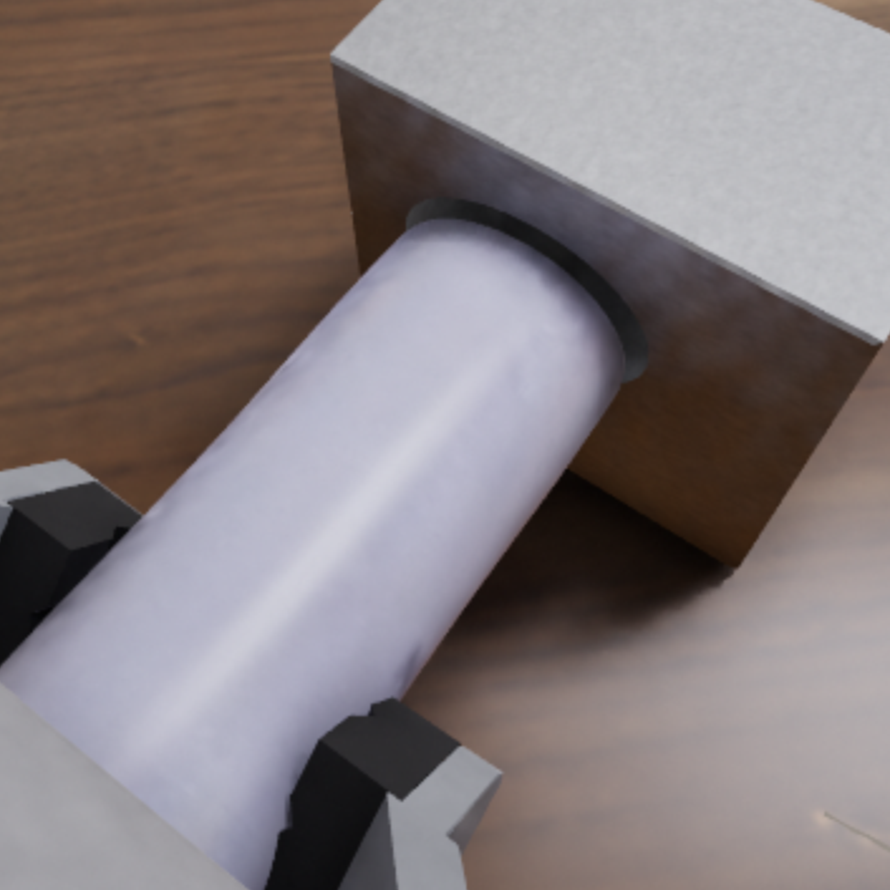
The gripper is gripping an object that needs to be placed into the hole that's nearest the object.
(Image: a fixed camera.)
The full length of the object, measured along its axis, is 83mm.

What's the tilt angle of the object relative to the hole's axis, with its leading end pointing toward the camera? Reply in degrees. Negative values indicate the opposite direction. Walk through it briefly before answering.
If it were straight, the object would be seen about 64° from end-on
It's seen about 57° from end-on
Its tail end leans 64 - 57 = 7° toward the camera, so its leading end points away from the camera
=> -7
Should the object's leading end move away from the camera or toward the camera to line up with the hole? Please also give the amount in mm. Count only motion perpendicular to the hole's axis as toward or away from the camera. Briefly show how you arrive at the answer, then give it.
Leading end at (511, 308), hole at (522, 293)
Gap along the axis ≈ 2.7 mm
Pushed straight in, it lands at (522, 294)
Its miss has a component of 0.3 px away from the camera
Scale that way ≈ 3.47 px/mm
Offset = 0.3 / 3.47 = 0.1 mm
=> toward, 0.1 mm
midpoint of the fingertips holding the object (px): (255, 658)
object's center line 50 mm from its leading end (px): (268, 609)
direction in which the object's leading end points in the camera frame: [0.56, -0.65, 0.52]
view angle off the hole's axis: 63°
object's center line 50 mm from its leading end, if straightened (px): (273, 625)
